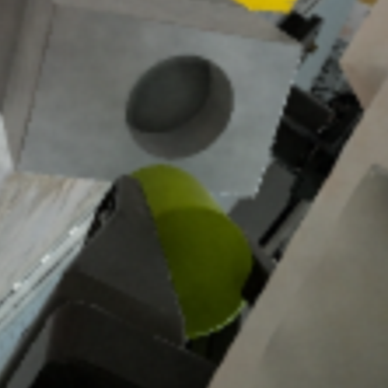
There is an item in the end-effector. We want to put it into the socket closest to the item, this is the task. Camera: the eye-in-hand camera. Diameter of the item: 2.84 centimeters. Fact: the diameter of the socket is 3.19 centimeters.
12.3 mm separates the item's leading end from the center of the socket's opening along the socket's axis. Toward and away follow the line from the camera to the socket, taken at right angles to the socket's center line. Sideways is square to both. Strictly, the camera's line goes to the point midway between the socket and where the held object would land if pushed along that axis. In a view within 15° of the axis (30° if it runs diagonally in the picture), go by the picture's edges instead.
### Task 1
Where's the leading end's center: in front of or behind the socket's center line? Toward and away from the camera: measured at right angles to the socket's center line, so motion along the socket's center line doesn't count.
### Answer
behind
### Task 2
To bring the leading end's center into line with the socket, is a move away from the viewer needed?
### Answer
no
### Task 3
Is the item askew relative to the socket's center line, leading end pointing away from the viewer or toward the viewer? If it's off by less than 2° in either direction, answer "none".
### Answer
away
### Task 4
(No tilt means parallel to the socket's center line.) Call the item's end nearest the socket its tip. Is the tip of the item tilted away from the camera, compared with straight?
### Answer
Yes
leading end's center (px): x=159, y=216
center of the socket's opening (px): x=180, y=108
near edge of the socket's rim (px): x=153, y=65
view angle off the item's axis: 20.4°
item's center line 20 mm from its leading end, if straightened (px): x=186, y=264
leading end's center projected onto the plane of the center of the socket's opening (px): x=145, y=191
